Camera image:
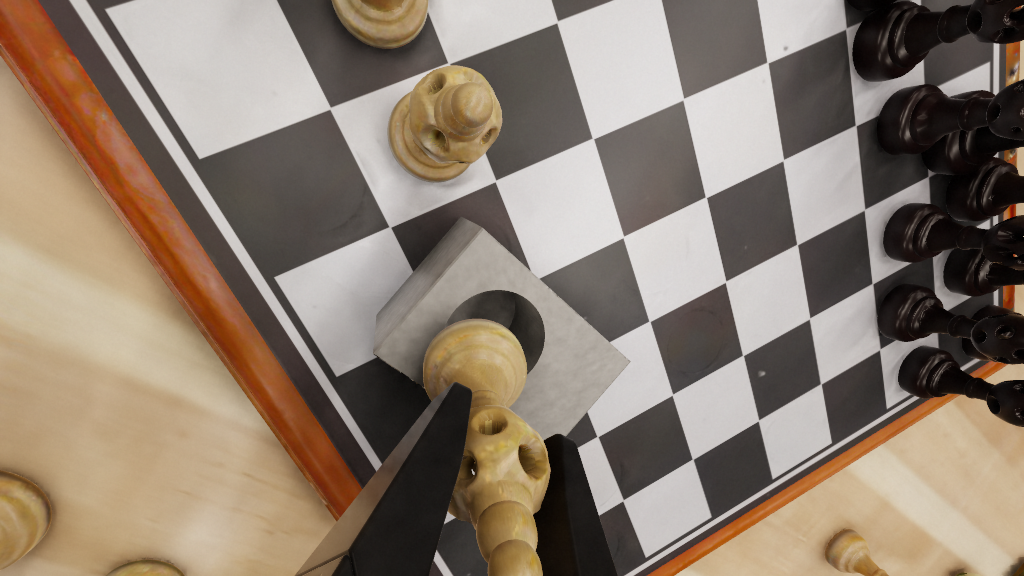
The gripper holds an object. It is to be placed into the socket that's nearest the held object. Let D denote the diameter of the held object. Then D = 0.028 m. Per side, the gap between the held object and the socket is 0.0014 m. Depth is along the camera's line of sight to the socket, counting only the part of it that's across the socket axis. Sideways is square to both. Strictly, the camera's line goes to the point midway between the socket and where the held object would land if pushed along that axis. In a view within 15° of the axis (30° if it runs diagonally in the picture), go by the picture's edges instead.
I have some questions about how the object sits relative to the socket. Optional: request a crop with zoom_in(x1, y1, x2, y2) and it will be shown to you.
zoom_in(200, 156, 620, 576)
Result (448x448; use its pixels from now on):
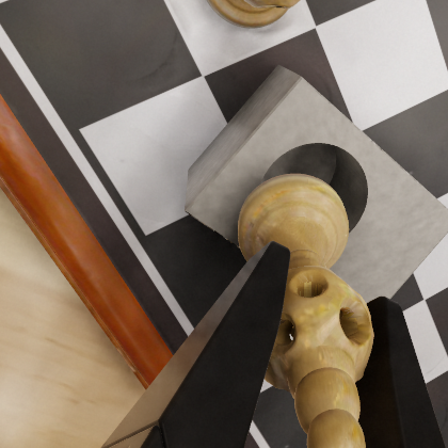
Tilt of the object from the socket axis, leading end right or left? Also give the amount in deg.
8° right
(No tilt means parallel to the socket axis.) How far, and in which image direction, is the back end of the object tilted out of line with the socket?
8° to the left
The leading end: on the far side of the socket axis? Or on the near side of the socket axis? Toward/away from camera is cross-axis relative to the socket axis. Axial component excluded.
Far side
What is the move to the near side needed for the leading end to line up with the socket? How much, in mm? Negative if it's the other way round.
1
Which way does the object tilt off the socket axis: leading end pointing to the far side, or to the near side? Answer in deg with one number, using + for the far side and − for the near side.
0
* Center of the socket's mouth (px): (314, 197)
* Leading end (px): (292, 219)
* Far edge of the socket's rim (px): (338, 241)
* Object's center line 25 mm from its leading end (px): (300, 274)
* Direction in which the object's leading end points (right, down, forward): [-0.15, -0.31, 0.94]
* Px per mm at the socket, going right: 3.7
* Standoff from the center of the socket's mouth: 3 mm
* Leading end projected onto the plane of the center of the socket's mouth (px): (290, 215)
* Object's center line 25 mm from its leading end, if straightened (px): (314, 266)
